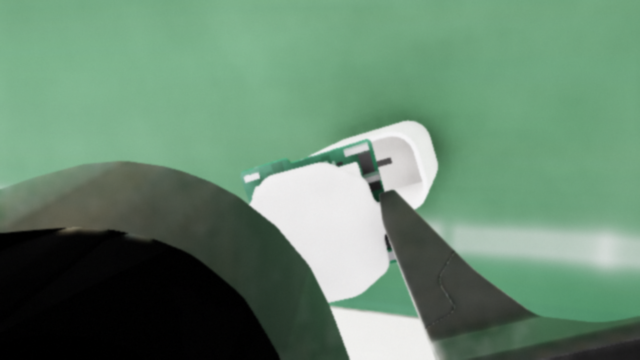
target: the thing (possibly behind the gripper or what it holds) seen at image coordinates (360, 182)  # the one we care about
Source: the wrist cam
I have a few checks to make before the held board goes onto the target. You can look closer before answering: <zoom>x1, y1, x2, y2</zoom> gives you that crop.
<zoom>200, 90, 460, 350</zoom>
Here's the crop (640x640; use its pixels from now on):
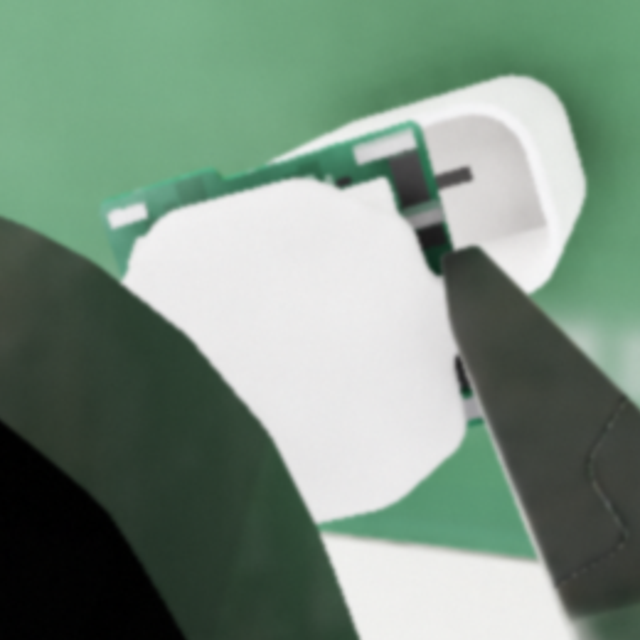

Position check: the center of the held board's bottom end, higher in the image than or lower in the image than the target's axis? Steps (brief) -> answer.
Leading end at [304, 320], target at [396, 227]
Gap along the axis ≈ 36.8 mm
Pushed straight on, it lands at [381, 248]
Its miss has a component of 22.4 px down in the image
Scale that way ≈ 7.15 px/mm
Offset = 22.4 / 7.15 = 3.1 mm
=> Lower

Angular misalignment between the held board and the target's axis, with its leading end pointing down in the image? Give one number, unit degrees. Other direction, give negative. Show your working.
Leading end at [304, 320]
10 mm back along its center line: [298, 358]
If it were straight, that would be at [277, 346]
The difference has a component of 10.7 px down in the image
At about 9.36 px/mm, that's 10.7 / 9.36 = 1.1 mm
Its rear end leans asin(1.1 / 10) = 6° that way, so its leading end points up in the image
=> -6

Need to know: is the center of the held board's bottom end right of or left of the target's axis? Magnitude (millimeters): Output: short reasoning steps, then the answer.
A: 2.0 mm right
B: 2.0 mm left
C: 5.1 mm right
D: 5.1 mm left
Leading end at [304, 320], target at [396, 227]
Gap along the axis ≈ 36.8 mm
Pushed straight on, it lands at [381, 248]
Its miss has a component of 14.3 px left
Scale that way ≈ 7.17 px/mm
Offset = 14.3 / 7.17 = 2.0 mm
=> B

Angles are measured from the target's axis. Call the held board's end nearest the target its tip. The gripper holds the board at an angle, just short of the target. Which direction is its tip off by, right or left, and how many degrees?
Left, 13 degrees

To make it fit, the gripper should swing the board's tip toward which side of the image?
Right

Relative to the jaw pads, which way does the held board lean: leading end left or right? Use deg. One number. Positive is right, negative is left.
-1

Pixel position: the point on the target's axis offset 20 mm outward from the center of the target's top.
[360, 259]

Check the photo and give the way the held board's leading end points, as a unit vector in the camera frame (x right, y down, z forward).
[0.07, -0.31, 0.95]
